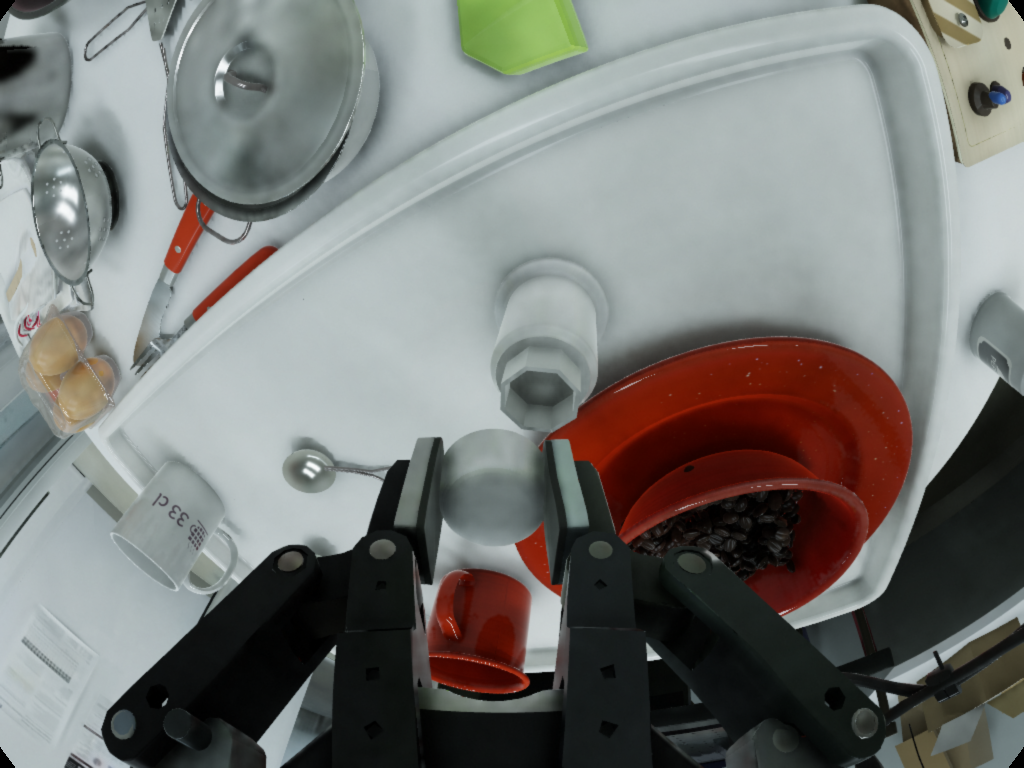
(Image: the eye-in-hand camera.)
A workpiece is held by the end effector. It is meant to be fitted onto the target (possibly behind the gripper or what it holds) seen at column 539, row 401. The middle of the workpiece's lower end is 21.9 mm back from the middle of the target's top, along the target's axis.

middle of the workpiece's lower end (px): x=494, y=476
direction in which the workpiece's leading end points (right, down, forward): [-0.03, -0.36, 0.93]
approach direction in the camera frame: [0.13, -0.56, 0.82]
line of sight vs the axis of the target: 36.8°
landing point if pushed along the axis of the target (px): x=504, y=429

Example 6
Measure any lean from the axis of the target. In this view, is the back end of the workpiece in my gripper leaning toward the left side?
No

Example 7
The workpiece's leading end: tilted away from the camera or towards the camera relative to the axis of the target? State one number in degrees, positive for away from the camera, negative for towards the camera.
14.4

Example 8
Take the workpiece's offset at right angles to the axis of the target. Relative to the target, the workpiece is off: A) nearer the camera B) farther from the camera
B

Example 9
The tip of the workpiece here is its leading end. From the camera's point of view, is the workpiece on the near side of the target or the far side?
The far side.
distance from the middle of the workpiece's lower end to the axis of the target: 16.9 mm
